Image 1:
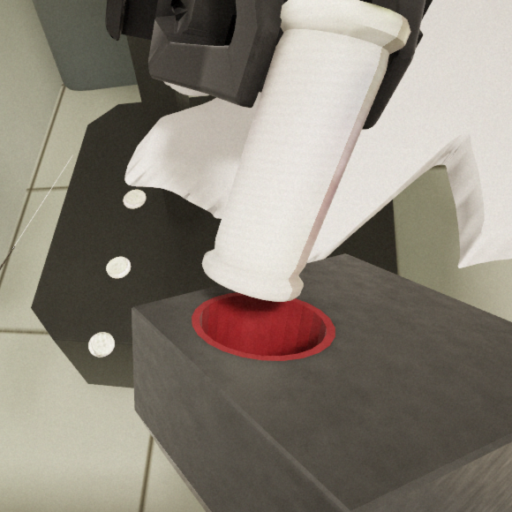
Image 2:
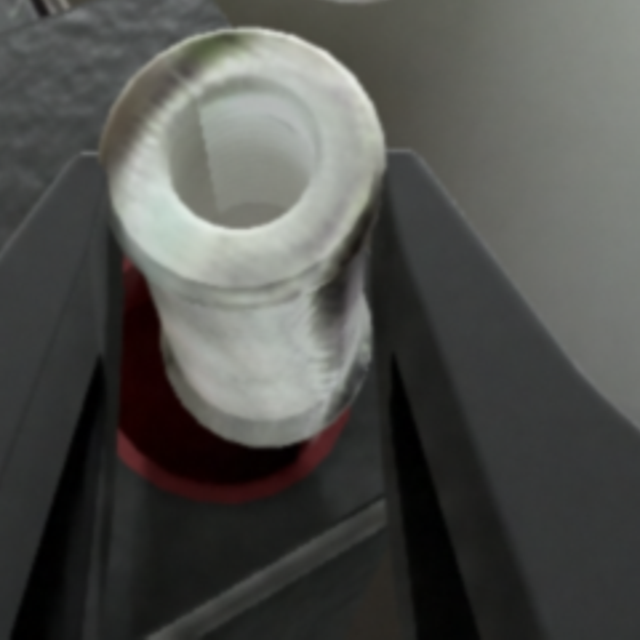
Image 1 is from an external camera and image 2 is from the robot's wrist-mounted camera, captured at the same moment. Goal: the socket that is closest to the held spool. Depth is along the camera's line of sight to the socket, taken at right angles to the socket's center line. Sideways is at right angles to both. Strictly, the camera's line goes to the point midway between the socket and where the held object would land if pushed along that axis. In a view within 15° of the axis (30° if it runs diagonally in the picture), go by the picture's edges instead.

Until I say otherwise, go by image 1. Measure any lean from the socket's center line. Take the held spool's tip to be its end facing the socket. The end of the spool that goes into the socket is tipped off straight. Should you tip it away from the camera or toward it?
away

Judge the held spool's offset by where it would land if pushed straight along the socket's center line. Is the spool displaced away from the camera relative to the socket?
Yes

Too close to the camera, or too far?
Too far.

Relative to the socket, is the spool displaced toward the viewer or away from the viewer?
Away from the viewer

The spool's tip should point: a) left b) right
b

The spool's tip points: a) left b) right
a

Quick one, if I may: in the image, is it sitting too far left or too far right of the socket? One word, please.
left

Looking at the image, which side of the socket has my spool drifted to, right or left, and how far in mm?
Left, 4 mm

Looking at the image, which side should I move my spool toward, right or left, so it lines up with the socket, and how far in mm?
Right, 4 mm
